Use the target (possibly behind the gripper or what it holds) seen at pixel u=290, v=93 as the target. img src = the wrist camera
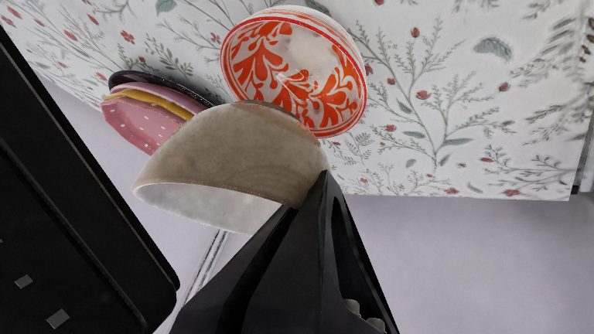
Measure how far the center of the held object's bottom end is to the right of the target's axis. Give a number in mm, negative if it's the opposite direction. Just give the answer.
-6
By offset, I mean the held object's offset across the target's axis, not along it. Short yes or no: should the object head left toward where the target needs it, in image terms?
No
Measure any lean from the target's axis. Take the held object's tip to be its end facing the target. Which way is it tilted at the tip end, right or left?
left
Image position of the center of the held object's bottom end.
[264, 128]
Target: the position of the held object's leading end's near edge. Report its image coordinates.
[274, 103]
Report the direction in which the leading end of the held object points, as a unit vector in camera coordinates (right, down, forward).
[0.16, -0.90, 0.41]
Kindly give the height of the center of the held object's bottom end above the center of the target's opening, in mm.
36
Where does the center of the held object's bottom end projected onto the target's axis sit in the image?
[273, 130]
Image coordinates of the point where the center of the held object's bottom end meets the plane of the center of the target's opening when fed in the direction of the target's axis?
[282, 91]
